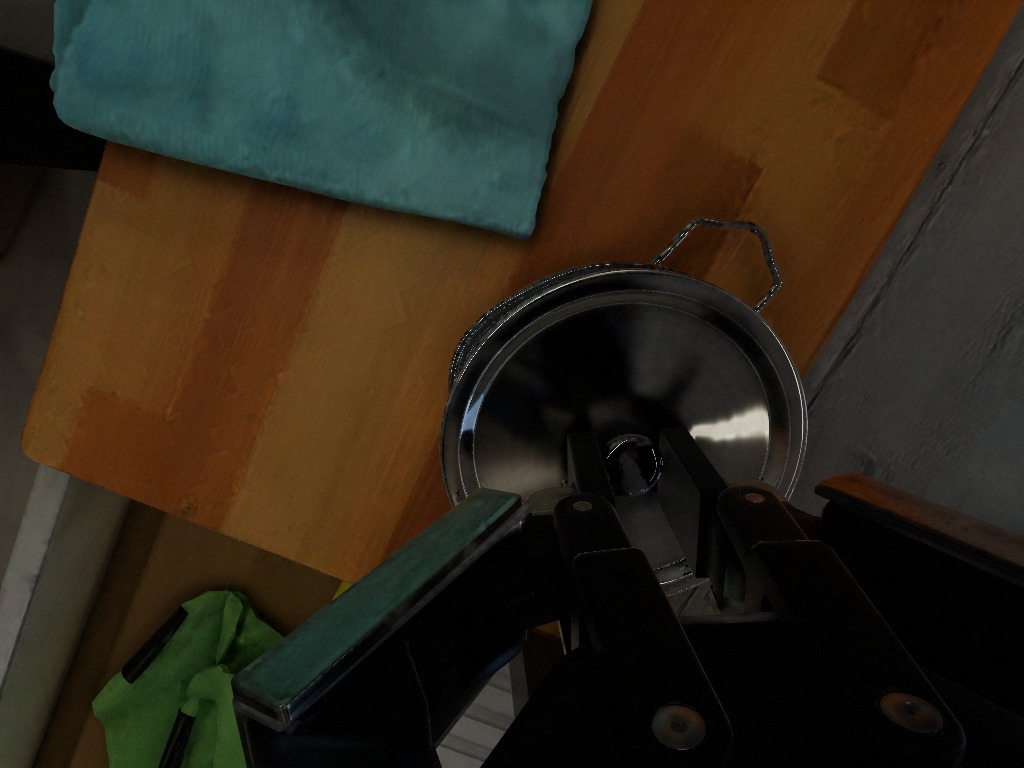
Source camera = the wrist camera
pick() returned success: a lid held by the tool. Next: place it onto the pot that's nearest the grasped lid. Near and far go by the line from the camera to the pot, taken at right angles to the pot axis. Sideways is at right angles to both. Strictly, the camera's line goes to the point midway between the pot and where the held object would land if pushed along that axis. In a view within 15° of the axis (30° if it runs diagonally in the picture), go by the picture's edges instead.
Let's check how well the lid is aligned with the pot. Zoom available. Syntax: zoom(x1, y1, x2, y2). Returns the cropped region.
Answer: zoom(330, 120, 920, 710)
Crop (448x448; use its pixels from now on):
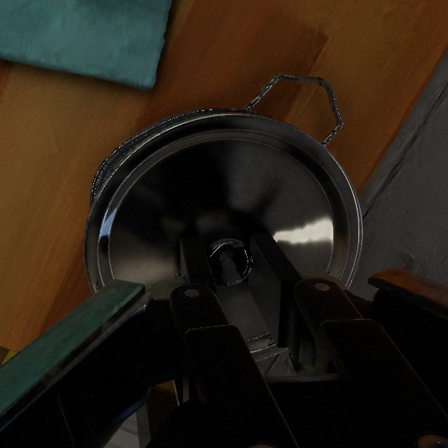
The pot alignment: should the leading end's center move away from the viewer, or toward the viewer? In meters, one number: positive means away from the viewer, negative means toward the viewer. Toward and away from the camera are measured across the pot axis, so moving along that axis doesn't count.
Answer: 0.0006
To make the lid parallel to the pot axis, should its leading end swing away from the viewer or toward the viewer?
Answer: Away
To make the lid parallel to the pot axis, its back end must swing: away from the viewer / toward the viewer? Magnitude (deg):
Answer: Toward, 4°
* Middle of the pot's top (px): (212, 225)
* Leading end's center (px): (221, 249)
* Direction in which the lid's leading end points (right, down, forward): [-0.03, -0.34, 0.94]
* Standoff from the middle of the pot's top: 0.0269 m
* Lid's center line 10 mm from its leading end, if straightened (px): (227, 259)
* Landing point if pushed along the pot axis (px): (209, 225)
